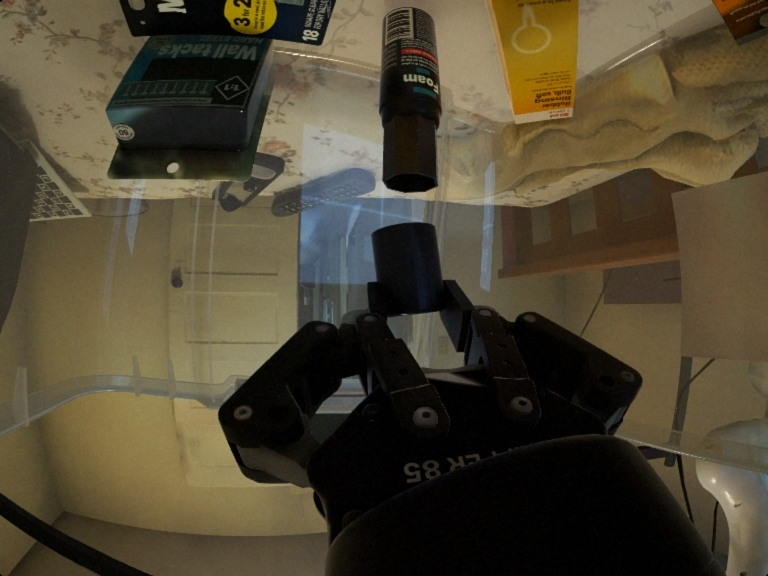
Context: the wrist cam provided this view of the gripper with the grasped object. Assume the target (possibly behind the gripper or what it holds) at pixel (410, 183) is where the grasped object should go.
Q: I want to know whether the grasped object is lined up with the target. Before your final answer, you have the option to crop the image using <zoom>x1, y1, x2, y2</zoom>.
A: <zoom>290, 110, 530, 350</zoom>
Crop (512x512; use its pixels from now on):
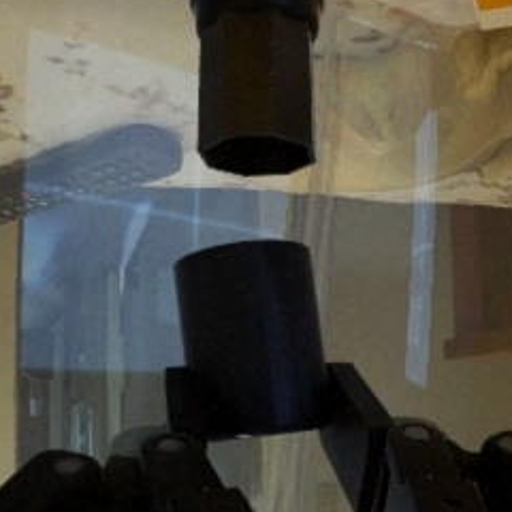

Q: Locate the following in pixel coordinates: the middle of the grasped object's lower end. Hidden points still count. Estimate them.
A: (241, 259)

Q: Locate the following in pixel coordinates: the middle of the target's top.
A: (257, 156)

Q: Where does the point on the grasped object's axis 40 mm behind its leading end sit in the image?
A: (262, 419)

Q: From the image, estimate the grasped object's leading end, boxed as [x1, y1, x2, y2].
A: [172, 239, 310, 277]

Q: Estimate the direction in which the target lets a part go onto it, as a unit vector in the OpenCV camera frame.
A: [0.02, -1.00, 0.06]

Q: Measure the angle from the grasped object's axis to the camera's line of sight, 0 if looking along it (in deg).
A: 76 degrees

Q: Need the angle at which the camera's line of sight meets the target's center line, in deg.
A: 68 degrees

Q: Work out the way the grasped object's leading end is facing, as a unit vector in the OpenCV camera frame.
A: [-0.12, -0.99, 0.08]

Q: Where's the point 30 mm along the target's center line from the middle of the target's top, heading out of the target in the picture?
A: (257, 279)

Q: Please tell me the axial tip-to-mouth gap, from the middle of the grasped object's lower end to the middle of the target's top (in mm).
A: 22 mm

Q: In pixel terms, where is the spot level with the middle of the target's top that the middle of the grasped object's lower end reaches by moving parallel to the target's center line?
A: (242, 176)

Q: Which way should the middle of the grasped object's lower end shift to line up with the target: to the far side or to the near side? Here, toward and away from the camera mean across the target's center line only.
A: Near side

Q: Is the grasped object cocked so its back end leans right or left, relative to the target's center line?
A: Right

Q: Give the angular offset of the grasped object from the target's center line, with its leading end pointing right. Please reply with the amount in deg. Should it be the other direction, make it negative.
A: -8
